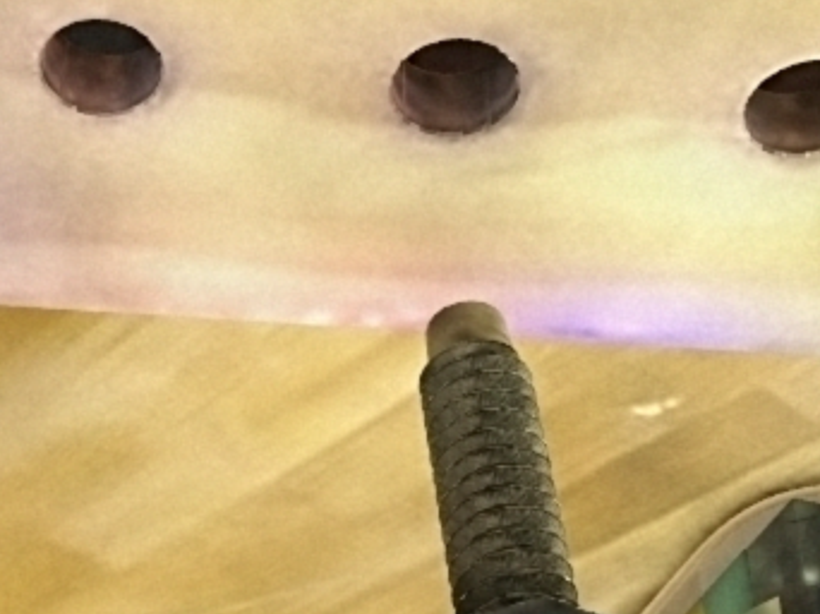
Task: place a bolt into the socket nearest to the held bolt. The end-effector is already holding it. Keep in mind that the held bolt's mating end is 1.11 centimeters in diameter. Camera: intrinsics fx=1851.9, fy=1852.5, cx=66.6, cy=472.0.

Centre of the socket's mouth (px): [454, 88]
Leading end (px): [464, 325]
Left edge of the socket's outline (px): [391, 93]
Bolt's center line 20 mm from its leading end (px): [491, 473]
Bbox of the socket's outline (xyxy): [392, 40, 517, 133]
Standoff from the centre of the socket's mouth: 34 mm
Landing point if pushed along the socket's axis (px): [456, 102]
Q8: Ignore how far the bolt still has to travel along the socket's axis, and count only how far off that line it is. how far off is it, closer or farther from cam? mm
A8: farther, 2 mm
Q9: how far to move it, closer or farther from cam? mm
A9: closer, 2 mm
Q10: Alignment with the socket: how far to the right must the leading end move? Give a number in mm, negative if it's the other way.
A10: 0
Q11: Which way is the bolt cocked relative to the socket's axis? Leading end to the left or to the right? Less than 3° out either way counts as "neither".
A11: Left
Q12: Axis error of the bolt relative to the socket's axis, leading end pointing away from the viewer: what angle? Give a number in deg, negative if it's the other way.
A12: 2
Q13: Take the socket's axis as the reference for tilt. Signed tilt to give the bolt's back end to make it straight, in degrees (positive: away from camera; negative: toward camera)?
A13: +2°
